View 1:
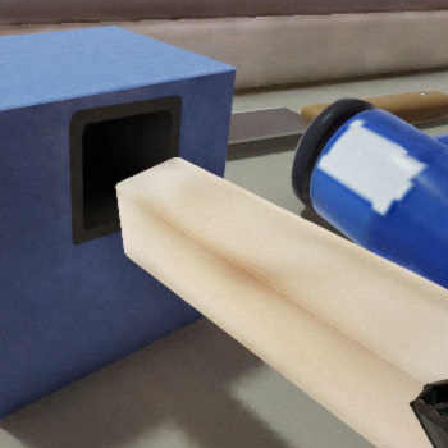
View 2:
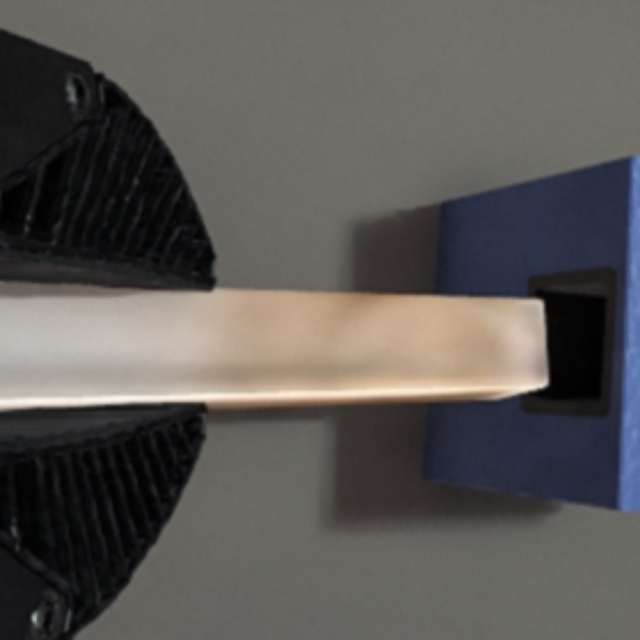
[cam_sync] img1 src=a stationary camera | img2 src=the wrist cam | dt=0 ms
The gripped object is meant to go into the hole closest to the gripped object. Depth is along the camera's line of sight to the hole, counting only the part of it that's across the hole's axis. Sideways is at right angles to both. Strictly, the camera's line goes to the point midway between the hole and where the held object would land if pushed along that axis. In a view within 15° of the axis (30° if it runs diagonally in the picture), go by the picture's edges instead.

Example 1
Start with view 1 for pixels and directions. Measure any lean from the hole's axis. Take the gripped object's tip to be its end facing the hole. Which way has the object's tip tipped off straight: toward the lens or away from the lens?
Toward the lens, by 3°.

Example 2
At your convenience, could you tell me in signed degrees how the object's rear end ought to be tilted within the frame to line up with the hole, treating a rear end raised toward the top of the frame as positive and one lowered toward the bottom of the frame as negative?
-2°

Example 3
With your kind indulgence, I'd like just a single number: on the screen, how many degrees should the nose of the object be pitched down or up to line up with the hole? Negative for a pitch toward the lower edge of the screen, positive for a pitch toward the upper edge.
+2°

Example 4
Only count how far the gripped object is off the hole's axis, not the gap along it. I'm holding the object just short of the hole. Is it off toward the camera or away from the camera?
It's off away from the camera.

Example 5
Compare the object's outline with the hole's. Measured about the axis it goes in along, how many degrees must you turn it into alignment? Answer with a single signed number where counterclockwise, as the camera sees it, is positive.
-9 degrees

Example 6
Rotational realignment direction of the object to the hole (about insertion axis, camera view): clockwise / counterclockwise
clockwise

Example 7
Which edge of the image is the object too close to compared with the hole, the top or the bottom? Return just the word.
bottom

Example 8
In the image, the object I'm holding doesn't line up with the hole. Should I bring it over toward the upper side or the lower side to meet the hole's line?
upper

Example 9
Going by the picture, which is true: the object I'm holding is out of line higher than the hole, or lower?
lower

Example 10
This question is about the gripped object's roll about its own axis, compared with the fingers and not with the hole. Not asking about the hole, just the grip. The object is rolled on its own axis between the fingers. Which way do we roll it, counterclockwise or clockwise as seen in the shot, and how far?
Clockwise, 10°

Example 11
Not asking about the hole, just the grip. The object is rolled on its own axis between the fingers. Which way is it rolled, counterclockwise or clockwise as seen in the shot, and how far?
Counterclockwise, 10°
